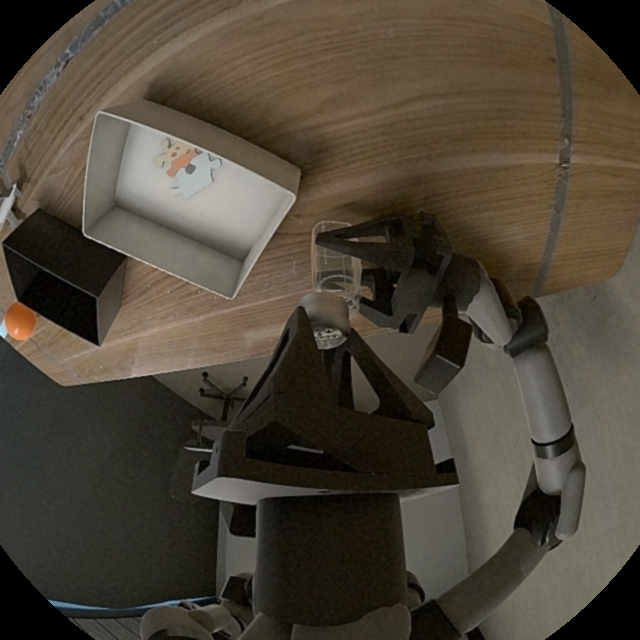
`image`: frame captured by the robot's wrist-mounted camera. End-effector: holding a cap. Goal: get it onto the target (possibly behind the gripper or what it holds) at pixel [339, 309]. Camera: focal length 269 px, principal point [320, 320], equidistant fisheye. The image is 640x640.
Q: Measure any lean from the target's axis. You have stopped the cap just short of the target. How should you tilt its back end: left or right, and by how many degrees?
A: Right, 3°

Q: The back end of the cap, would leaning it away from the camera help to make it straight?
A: No

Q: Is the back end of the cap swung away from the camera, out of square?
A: Yes

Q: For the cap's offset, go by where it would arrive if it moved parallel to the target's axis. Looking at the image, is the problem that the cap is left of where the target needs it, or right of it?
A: It's left of it.

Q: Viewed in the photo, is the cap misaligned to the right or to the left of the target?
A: Left

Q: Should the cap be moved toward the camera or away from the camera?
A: away from the camera

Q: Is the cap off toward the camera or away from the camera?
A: toward the camera
